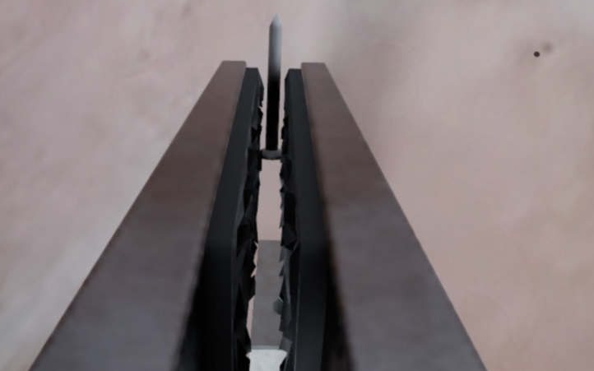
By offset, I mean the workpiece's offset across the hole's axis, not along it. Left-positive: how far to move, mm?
-4.0 mm

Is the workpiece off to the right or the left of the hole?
It's off to the left.

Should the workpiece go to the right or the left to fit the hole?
It should go to the right.

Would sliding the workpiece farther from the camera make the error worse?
No

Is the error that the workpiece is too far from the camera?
No
